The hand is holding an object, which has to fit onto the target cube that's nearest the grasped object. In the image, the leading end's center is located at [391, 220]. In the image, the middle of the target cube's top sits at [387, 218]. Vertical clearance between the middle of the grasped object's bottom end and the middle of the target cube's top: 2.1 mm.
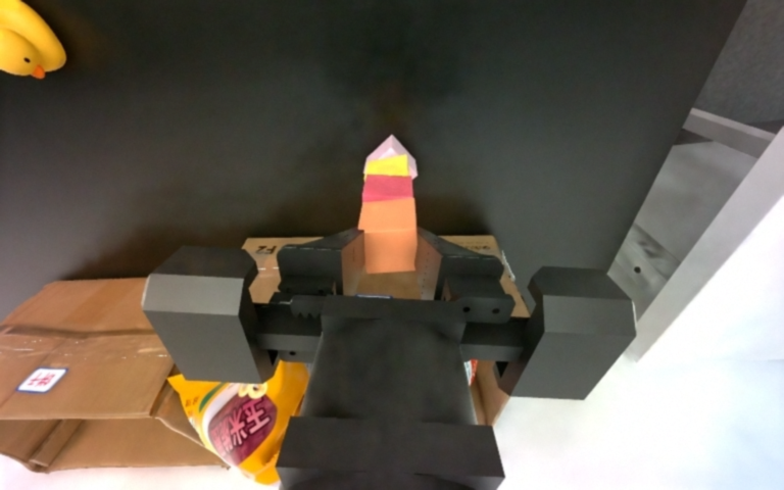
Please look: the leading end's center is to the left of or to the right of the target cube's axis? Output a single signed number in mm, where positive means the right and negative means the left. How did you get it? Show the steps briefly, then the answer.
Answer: Leading end at [391, 220], target cube at [387, 218]
Gap along the axis ≈ 2.1 mm
Pushed straight on, it lands at [391, 218]
Its miss has a component of 4.1 px to the right
Scale that way ≈ 1.38 px/mm
Offset = 4.1 / 1.38 = 3.0 mm
So: 3.0
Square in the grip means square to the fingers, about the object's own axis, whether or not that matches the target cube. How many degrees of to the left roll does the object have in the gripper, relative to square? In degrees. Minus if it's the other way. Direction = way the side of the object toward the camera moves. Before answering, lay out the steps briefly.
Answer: Across its leading end, its midline runs from [367, 222] to [416, 218]
Square in the fingers, that would run from [366, 218] to [415, 221]
So it's rolled about 10° to the left
So: 10
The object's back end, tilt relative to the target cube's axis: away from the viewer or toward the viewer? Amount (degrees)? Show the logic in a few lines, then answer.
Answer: If it were straight, the object would be seen about 34° from end-on
It's seen about 35° from end-on
Its back end leans 35 - 34 = 1° away from the viewer, so its leading end points toward the viewer
So: 1° away
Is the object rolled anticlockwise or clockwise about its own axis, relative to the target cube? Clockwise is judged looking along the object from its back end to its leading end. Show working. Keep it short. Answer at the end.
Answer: Across its leading end, its midline runs from [367, 222] to [416, 218]
Matched to the target cube, that would run from [366, 219] to [415, 221]
So it's rolled about 9° anticlockwise
So: Anticlockwise
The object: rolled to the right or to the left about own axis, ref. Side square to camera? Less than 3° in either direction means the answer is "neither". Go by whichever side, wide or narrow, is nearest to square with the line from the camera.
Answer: Left
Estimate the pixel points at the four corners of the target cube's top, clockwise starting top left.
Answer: [362, 195], [413, 197], [409, 239], [363, 237]
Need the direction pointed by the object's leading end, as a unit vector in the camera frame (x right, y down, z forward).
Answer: [0.03, -0.65, 0.76]
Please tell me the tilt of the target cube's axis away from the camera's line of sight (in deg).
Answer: 34
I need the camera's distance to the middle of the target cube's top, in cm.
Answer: 20.4 cm
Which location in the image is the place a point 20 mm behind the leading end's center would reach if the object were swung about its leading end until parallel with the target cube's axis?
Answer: [390, 237]
